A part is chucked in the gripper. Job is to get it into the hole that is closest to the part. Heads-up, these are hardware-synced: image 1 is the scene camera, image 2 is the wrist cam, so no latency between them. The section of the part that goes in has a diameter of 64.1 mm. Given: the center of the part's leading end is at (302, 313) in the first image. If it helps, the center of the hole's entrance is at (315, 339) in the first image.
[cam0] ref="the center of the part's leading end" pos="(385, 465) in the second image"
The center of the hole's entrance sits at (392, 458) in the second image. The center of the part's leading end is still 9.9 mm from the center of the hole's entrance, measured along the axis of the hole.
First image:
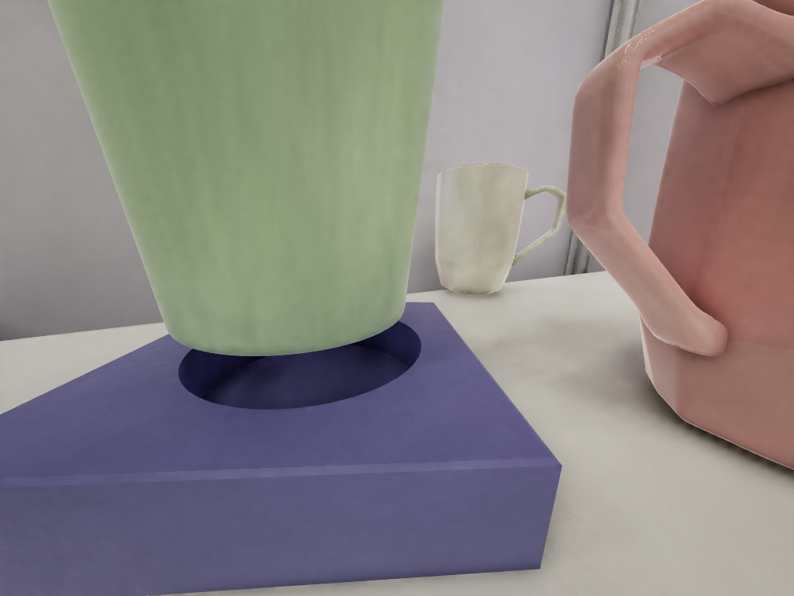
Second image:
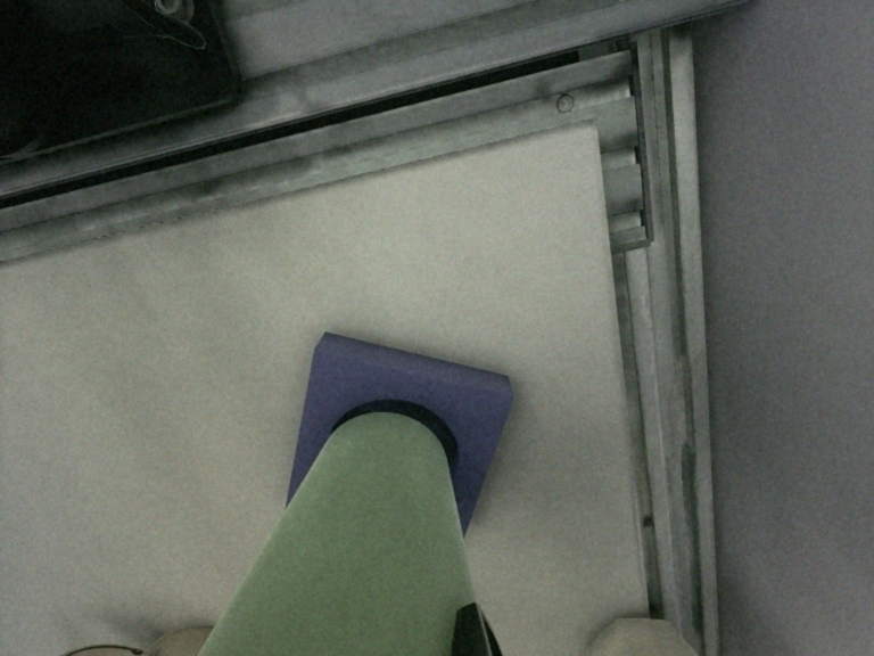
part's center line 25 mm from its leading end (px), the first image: (296, 227)
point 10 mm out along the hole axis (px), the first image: (313, 310)
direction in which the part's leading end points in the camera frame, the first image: [-0.02, 0.97, 0.24]
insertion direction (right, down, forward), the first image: [-0.02, 0.97, 0.24]
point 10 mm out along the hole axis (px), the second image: (390, 470)
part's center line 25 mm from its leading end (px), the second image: (378, 499)
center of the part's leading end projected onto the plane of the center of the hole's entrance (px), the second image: (387, 453)
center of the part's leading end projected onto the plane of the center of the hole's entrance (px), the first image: (304, 344)

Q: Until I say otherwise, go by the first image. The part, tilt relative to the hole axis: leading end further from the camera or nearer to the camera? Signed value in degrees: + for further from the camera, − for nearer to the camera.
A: 0

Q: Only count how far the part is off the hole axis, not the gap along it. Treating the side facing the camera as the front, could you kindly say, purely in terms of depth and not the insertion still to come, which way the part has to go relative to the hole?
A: Toward the back
